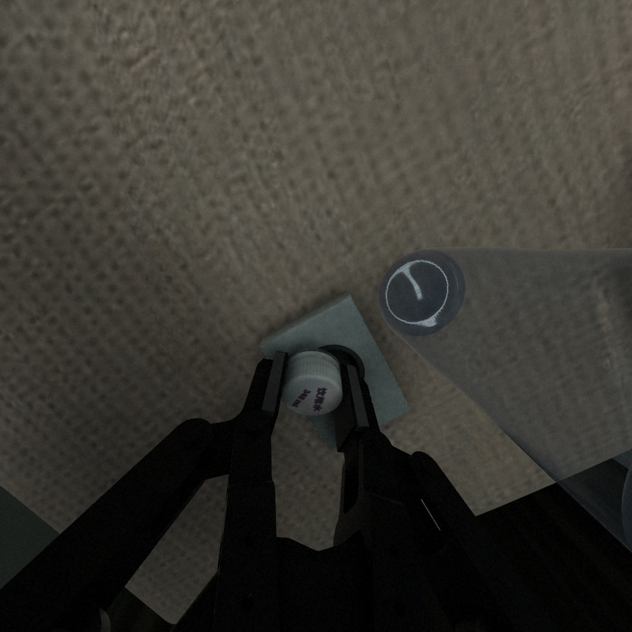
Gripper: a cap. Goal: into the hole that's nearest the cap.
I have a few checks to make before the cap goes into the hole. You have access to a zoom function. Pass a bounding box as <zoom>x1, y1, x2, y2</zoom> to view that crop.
<zoom>220, 290, 380, 450</zoom>
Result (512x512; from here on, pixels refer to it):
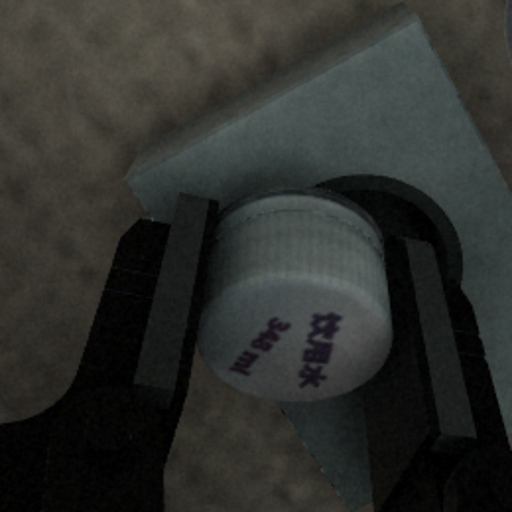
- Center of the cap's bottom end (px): [294, 253]
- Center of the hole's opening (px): [360, 271]
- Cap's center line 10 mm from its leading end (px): [293, 299]
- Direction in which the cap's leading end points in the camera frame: [0.00, -0.54, 0.84]
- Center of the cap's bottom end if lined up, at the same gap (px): [364, 294]
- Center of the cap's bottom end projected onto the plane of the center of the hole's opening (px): [293, 232]

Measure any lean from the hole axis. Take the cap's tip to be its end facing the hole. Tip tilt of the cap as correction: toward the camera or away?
As correction, the tip should be tilted 18° away from the camera.

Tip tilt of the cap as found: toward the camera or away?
As found, the tip is tilted 18° toward the camera.

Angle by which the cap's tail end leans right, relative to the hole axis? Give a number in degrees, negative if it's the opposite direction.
-4

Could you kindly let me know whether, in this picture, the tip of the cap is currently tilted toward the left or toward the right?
The tip is tilted toward the right.

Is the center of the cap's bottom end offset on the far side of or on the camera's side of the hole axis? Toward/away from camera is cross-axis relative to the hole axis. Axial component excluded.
Camera's side

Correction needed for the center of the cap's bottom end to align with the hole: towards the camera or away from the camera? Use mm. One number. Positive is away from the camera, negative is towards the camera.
9.6
